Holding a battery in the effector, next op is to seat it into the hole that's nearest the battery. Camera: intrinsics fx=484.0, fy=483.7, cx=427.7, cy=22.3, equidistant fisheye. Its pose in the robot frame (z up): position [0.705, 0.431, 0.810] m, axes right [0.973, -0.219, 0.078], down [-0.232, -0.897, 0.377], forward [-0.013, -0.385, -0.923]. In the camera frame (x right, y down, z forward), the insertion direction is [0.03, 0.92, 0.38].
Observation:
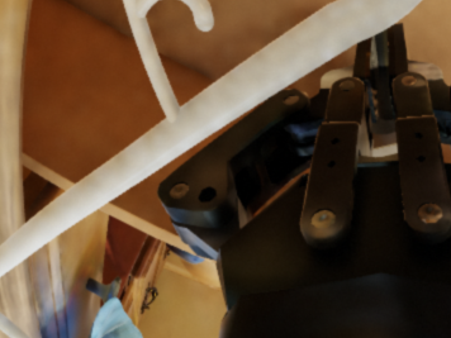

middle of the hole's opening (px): (384, 124)
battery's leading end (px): (389, 116)
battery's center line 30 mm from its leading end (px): (384, 53)
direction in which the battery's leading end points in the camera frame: [0.05, 0.96, 0.29]
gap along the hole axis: 3.0 mm
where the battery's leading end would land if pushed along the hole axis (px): (389, 121)
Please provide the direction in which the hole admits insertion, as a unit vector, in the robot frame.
[-0.19, -0.98, 0.00]
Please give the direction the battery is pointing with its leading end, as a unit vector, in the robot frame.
[-0.18, -0.98, 0.09]
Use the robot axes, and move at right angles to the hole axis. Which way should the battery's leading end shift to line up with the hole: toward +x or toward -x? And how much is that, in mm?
-x, 2.6 mm
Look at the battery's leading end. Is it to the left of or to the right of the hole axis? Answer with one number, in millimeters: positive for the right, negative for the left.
+2.7
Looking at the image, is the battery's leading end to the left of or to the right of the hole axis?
right
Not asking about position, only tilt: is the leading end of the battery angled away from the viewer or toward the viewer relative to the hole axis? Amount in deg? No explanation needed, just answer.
toward, 5 degrees
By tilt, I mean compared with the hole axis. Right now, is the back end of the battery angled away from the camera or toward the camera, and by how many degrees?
Away from the camera, 5 degrees
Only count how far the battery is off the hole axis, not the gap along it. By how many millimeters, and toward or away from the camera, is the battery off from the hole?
2.1 mm away from the camera.
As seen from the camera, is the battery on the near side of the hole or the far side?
far
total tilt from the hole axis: 5 degrees
